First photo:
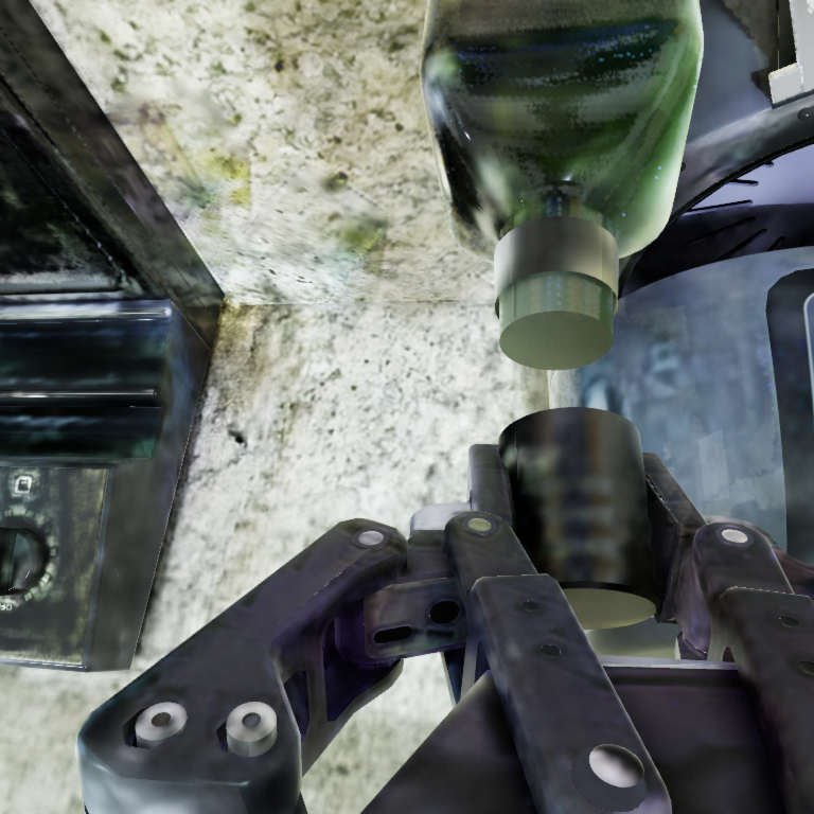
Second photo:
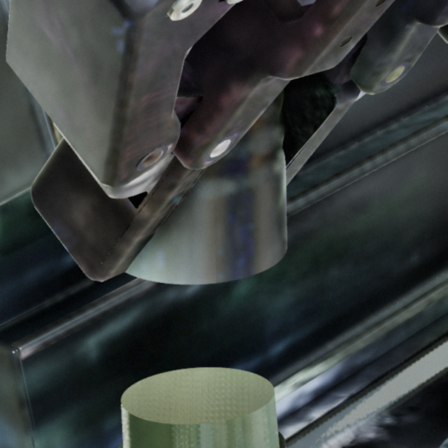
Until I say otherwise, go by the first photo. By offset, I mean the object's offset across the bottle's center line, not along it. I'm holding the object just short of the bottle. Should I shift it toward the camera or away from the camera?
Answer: I should shift it away from the camera.

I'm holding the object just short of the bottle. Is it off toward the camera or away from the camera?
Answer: It's off toward the camera.

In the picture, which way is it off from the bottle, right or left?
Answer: right

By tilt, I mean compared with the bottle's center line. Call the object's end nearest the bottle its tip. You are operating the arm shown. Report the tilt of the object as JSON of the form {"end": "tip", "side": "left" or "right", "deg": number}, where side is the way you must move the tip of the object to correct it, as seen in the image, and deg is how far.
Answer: {"end": "tip", "side": "right", "deg": 3}

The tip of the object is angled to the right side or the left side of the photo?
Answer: It is angled to the left side.

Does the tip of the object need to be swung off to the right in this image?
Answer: Yes.

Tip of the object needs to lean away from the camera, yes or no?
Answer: No
